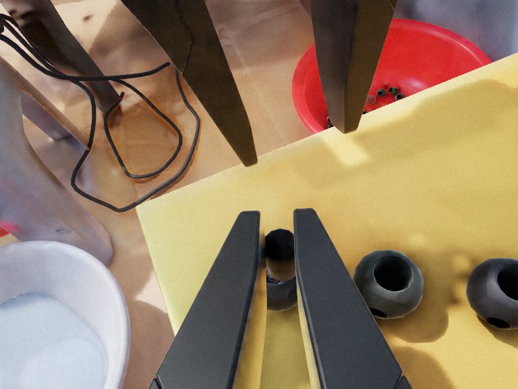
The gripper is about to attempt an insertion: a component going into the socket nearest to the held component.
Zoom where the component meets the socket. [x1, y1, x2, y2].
[220, 220, 340, 340]
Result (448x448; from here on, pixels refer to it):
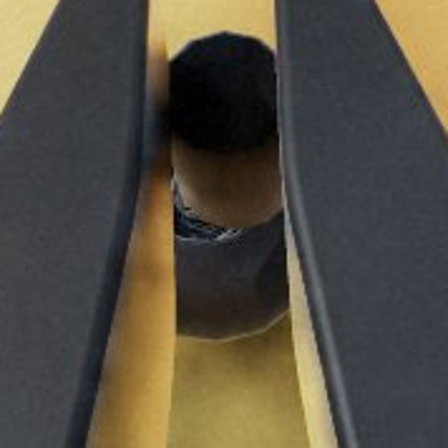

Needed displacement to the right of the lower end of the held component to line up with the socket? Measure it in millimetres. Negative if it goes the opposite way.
-2

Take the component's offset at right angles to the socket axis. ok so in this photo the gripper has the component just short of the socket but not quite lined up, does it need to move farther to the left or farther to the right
farther to the left

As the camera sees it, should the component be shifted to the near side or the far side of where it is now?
the far side

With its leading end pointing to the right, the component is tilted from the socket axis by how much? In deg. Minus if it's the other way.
1

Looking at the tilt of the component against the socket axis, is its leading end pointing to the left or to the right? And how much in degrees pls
right, 1°
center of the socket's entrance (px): (203, 174)
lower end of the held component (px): (236, 173)
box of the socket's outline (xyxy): [138, 113, 268, 239]
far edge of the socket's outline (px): (196, 113)
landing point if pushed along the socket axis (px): (242, 219)
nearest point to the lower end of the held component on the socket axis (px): (196, 125)
